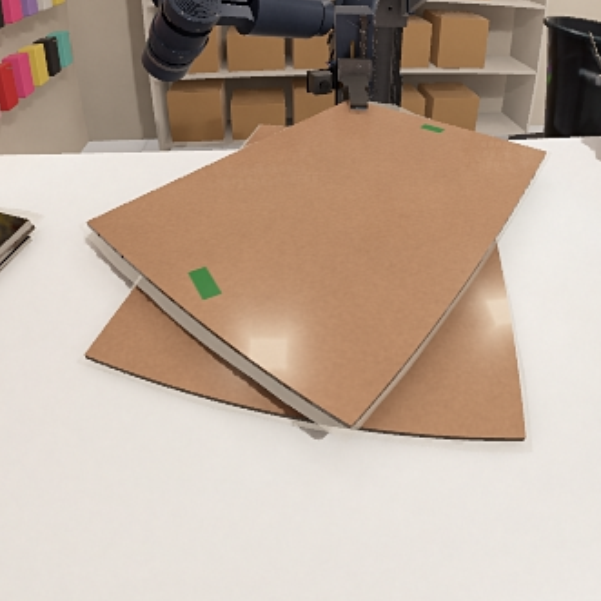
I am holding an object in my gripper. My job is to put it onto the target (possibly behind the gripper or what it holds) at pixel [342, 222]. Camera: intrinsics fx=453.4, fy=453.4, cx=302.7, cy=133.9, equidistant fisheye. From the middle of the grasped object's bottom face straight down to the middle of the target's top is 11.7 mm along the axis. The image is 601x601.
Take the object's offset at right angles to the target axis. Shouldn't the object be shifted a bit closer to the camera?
Yes
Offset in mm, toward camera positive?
-24.7 mm
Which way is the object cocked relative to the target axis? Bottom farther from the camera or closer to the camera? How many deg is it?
closer, 1 deg
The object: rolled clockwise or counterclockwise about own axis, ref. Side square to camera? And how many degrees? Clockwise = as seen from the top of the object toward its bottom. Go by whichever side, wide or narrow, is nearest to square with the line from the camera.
clockwise, 33 deg
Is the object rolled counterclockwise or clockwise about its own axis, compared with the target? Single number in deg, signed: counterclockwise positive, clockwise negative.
-27
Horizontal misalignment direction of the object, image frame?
right
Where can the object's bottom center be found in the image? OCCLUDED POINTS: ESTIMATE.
[356, 188]
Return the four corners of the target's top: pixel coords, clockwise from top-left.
[261, 124], [474, 143], [526, 438], [82, 354]
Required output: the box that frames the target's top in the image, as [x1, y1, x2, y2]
[82, 124, 526, 438]
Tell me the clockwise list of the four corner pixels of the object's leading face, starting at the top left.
[81, 226], [356, 98], [552, 151], [346, 440]
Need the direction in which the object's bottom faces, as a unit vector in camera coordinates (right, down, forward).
[0.02, 0.91, 0.40]
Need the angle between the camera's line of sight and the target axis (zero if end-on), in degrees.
54 deg
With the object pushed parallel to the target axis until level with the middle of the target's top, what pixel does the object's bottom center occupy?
[355, 203]
